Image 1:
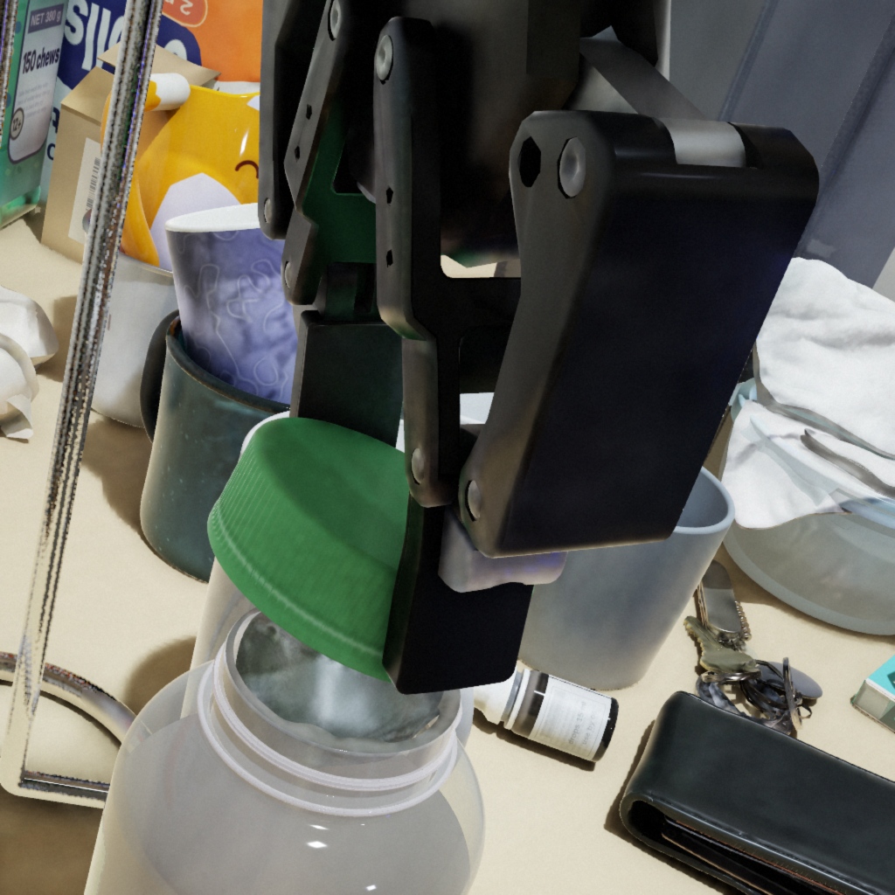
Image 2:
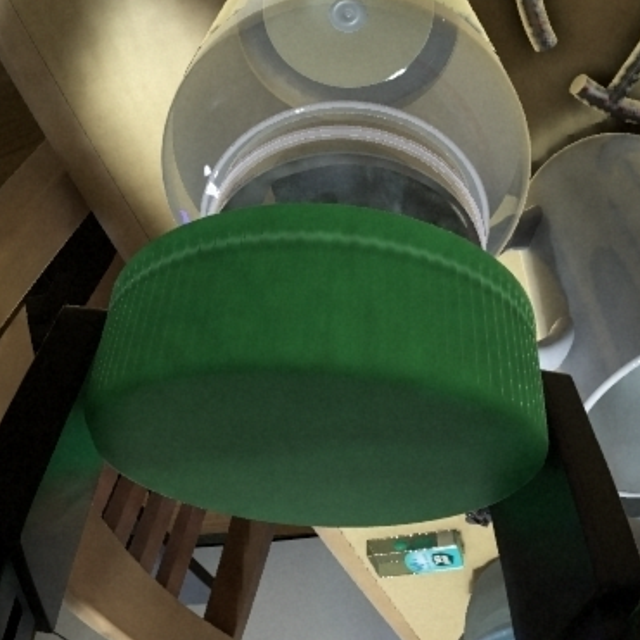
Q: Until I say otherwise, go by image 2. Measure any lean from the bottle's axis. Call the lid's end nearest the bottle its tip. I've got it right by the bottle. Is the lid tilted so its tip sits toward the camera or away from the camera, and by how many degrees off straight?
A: Tip toward the camera, 14°
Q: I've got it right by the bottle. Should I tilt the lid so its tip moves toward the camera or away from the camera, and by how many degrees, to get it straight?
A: Tip away from the camera, 14°
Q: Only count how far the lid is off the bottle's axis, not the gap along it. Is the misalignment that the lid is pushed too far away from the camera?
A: No
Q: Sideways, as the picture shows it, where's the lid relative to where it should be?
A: Too far left
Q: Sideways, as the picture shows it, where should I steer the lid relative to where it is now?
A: Further right
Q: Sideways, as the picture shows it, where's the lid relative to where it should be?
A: Too far left
